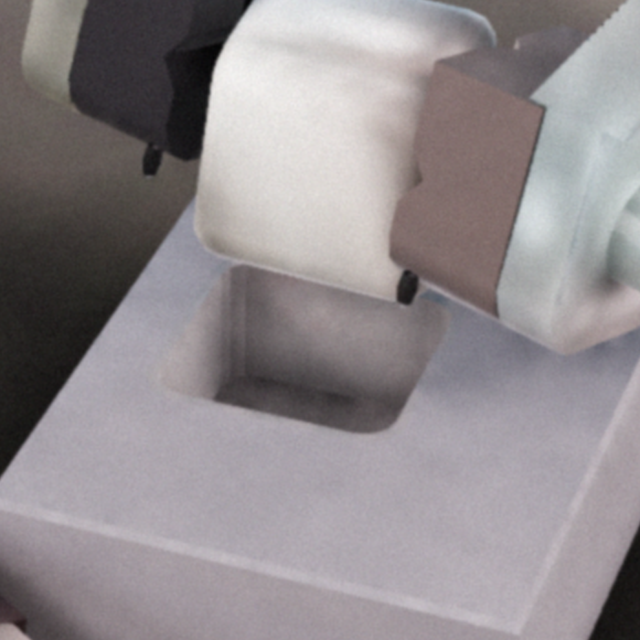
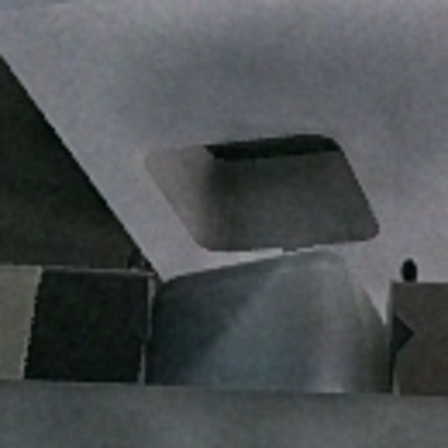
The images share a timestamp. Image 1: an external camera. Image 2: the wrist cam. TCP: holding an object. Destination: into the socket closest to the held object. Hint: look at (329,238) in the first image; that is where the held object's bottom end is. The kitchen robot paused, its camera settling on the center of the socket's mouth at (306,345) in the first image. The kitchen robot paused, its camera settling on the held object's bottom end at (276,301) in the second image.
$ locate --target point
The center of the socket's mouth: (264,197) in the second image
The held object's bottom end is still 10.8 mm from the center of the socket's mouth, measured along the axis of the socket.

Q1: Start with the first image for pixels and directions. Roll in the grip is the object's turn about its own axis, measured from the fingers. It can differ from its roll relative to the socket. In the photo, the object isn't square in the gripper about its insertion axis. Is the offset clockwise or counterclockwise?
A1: Counterclockwise
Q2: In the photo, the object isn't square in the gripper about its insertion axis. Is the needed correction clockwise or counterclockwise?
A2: Clockwise
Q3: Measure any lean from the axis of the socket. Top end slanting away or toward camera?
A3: away
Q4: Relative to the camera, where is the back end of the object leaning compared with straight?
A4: Away from the camera
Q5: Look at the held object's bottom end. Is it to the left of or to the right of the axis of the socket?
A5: right
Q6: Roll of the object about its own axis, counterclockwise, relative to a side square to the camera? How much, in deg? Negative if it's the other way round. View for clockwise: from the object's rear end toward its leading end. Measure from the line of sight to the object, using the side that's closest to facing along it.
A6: -10.1
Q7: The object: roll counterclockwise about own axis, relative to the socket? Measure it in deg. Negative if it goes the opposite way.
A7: 3.9
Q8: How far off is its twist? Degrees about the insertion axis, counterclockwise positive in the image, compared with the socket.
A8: +3.9
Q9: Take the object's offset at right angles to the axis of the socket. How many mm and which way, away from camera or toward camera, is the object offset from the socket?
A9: 1.4 mm toward the camera.
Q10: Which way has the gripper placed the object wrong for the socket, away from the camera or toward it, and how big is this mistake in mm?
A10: Toward the camera, 1.4 mm.
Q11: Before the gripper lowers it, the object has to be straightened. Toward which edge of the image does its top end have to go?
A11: Left
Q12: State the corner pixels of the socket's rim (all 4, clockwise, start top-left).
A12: (232,257), (460,306), (385,440), (147,386)
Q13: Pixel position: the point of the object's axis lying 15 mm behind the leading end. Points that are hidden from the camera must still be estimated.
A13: (356,64)
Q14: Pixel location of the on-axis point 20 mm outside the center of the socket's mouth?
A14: (311,124)
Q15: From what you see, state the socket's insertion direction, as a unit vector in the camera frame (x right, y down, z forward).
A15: [0.02, 0.87, 0.50]
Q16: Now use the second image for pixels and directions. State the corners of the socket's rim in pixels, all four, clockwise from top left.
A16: (134,152), (333,131), (386,240), (203,254)
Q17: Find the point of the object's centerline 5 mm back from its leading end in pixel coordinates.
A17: (274,347)
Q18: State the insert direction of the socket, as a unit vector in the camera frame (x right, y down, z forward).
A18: [0.12, -0.84, 0.53]
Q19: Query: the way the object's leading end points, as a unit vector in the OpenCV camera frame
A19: [0.07, -0.78, 0.62]
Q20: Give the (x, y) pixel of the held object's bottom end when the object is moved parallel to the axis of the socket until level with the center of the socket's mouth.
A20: (286,200)
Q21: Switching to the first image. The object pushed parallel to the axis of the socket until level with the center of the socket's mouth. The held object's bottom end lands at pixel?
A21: (326,357)
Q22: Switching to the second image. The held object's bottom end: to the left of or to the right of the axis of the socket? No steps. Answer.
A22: right
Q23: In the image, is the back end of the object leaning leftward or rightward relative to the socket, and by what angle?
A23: Rightward, 3.0°
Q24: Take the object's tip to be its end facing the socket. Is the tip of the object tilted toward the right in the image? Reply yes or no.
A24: no
